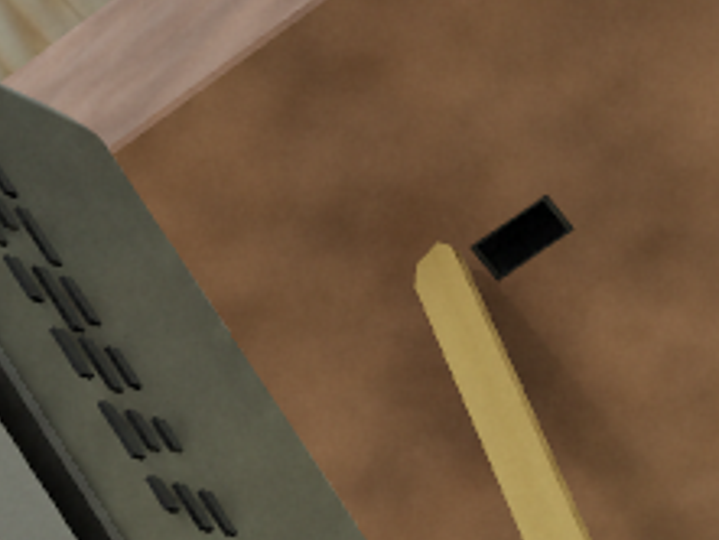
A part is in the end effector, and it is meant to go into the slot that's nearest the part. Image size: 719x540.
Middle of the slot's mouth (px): (522, 238)
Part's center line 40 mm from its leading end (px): (544, 510)
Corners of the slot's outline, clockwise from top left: (476, 246), (543, 200), (567, 230), (500, 275)
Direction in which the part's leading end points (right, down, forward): [-0.31, -0.68, 0.66]
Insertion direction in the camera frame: [-0.08, -0.58, 0.81]
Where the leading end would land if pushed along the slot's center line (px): (432, 246)

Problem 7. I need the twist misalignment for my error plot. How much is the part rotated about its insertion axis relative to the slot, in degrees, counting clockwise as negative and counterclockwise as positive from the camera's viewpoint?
11°

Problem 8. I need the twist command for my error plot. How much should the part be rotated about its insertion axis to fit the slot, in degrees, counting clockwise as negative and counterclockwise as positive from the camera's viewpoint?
-11°

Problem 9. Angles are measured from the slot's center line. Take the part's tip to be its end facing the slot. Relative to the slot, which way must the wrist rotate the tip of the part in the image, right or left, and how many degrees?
Right, 14 degrees

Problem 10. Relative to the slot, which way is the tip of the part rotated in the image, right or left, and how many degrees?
Left, 14 degrees

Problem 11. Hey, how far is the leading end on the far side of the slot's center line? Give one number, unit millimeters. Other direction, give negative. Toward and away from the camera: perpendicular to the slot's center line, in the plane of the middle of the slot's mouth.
0.6

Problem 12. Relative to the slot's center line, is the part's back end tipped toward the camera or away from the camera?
Away
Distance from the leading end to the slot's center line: 8.9 mm
